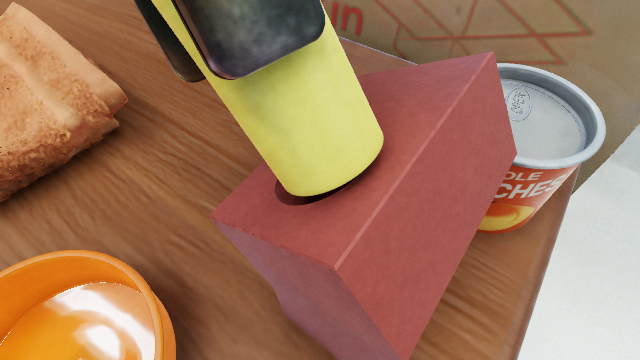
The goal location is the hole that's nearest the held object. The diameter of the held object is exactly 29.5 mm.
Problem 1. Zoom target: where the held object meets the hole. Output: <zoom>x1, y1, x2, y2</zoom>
<zoom>220, 30, 470, 280</zoom>
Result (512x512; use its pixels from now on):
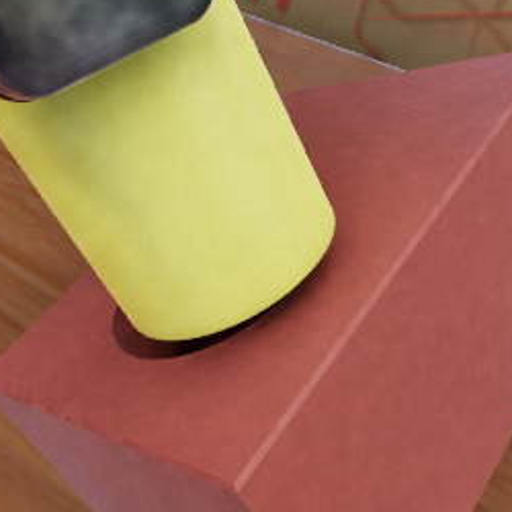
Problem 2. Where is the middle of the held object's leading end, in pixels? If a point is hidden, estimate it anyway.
(228, 262)
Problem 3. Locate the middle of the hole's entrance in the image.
(208, 278)
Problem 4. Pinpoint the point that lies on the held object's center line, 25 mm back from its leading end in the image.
(129, 92)
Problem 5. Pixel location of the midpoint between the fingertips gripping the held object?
(42, 70)
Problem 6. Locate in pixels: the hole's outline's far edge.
(185, 237)
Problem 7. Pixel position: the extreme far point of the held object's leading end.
(204, 224)
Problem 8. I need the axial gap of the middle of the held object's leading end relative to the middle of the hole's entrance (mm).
3.0 mm
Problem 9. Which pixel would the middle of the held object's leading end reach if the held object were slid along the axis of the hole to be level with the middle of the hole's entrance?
(238, 279)
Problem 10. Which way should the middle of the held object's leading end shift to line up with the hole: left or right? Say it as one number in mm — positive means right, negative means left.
-3.4
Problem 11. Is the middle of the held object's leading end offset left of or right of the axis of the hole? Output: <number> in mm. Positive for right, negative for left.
3.4
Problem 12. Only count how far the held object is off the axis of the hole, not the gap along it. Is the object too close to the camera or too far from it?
Too close
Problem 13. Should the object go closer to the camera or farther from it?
Farther
